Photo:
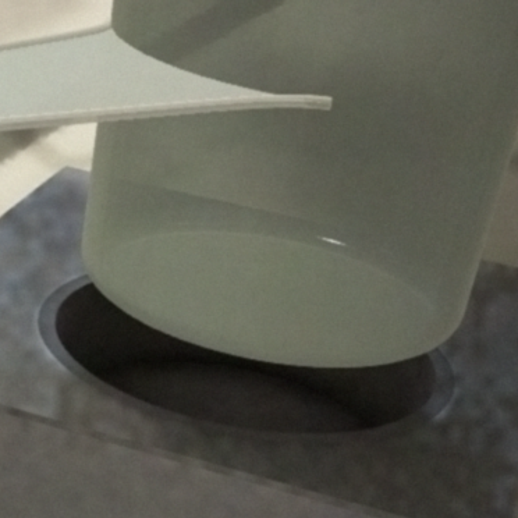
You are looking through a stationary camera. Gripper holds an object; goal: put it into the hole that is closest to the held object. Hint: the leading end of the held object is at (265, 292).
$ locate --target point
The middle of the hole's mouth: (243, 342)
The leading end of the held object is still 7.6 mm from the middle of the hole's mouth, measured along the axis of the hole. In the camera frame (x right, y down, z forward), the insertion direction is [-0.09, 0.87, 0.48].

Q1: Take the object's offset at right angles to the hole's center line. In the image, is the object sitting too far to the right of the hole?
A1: Yes
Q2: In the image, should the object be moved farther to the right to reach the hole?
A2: No
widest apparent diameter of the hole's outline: 386 px
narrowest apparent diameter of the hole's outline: 153 px
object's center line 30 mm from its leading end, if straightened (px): (315, 44)
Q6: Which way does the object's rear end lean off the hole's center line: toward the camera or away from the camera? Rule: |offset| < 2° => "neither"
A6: neither
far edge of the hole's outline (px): (257, 275)
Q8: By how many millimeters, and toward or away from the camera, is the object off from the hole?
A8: 2 mm toward the camera.
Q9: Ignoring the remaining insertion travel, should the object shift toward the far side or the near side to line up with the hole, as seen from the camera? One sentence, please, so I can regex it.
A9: It should shift toward the far side.
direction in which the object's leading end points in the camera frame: [-0.10, 0.87, 0.47]
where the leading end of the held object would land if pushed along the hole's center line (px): (254, 350)
